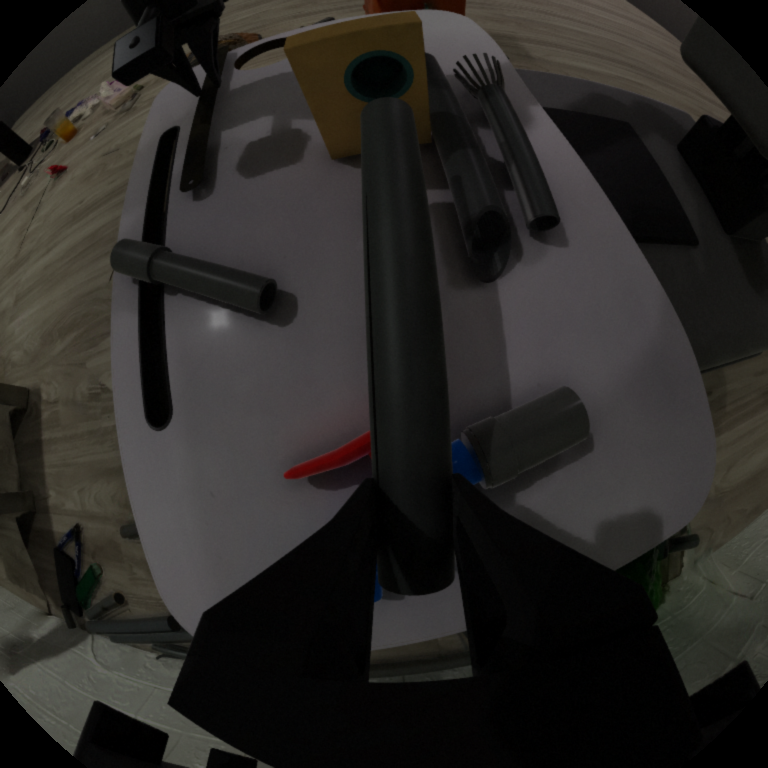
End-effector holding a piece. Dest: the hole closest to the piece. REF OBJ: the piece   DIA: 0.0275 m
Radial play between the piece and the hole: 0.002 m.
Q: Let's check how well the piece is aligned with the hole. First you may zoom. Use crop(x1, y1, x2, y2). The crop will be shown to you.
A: crop(220, 0, 510, 290)
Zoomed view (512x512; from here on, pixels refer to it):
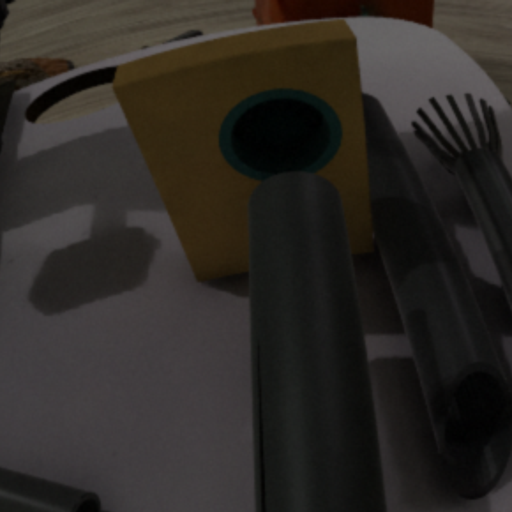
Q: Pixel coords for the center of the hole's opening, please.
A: (280,137)
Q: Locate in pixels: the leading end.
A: (295,206)
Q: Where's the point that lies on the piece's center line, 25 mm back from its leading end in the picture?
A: (299,256)
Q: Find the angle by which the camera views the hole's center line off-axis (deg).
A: 30
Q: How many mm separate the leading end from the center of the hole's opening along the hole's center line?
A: 32.4 mm
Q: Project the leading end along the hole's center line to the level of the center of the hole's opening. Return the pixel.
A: (283,155)
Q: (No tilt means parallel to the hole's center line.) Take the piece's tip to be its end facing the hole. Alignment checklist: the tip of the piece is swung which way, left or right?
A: right
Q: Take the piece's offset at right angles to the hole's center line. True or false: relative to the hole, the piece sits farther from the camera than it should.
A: True
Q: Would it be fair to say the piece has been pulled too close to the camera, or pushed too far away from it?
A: pushed
